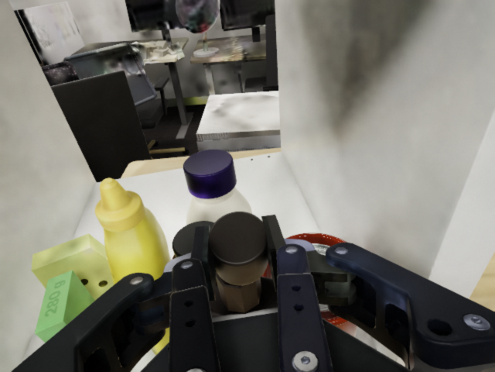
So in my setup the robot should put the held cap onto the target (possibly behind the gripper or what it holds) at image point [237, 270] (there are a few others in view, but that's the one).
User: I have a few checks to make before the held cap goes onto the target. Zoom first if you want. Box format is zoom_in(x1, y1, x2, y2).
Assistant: zoom_in(180, 190, 290, 300)
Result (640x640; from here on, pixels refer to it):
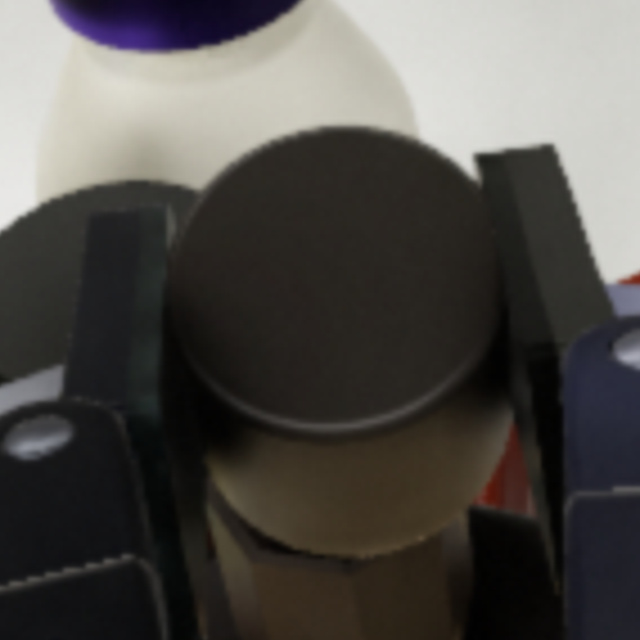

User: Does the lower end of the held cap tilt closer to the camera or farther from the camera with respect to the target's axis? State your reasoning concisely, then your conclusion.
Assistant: Lower end at (355, 400)
20 mm back along its center line: (340, 300)
If it were straight, that would be at (329, 249)
The difference has a component of 45.4 px closer to the camera
At about 8.24 px/mm, that's 45.4 / 8.24 = 5.5 mm
Its rear end leans asin(5.5 / 20) = 16° that way, so its lower end points farther from the camera
Answer: Farther

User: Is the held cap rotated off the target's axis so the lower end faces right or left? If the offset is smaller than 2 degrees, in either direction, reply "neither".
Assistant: neither
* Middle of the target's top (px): (331, 466)
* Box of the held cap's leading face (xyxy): [198, 257, 514, 558]
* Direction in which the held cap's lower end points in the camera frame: [0.05, 0.61, 0.79]
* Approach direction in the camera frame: [0.10, 0.80, 0.59]
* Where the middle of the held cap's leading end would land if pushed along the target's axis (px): (365, 461)
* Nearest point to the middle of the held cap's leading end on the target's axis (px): (320, 405)
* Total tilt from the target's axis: 16 degrees
